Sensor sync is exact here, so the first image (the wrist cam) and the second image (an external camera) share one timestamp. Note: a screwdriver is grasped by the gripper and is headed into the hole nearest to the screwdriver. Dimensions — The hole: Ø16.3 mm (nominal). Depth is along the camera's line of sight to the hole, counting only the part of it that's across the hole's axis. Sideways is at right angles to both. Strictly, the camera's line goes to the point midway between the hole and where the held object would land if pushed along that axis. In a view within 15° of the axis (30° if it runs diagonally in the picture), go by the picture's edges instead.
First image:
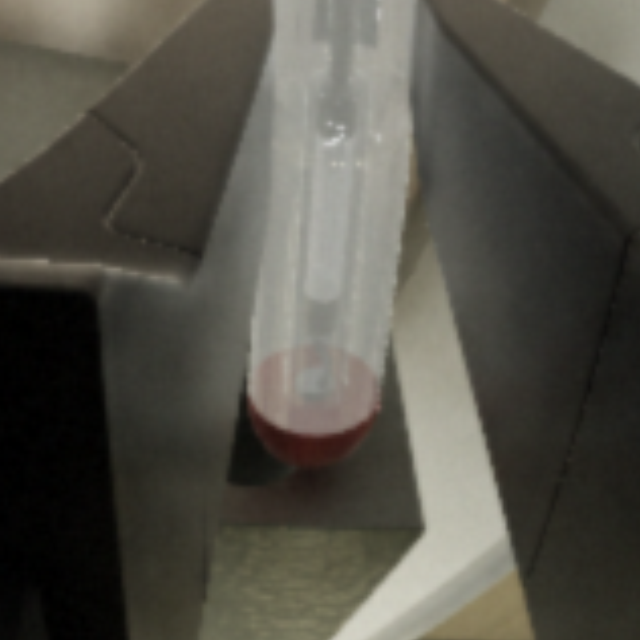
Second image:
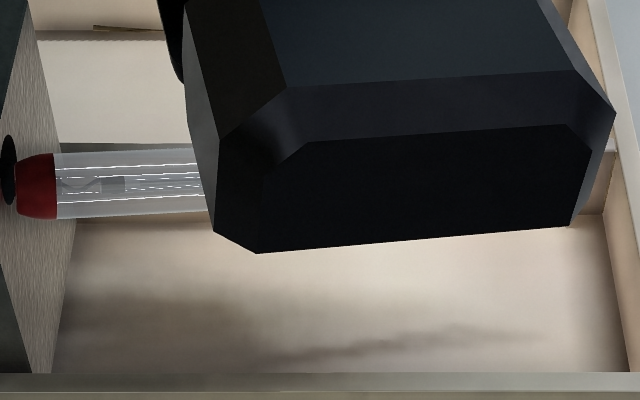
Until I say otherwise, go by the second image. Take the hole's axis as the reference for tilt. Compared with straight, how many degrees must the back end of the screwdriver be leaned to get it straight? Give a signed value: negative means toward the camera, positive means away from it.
-15°
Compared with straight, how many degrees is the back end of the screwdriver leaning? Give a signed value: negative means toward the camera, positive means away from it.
+15°
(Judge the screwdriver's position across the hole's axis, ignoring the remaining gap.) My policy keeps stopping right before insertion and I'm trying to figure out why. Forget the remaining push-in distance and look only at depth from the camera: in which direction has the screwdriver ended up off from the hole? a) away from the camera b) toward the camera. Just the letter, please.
b
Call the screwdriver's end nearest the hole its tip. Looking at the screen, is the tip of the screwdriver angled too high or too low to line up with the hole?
Too low
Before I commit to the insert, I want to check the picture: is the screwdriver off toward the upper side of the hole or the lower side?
It's off toward the lower side in the picture.
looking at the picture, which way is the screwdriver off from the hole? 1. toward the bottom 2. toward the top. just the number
1
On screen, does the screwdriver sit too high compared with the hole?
No
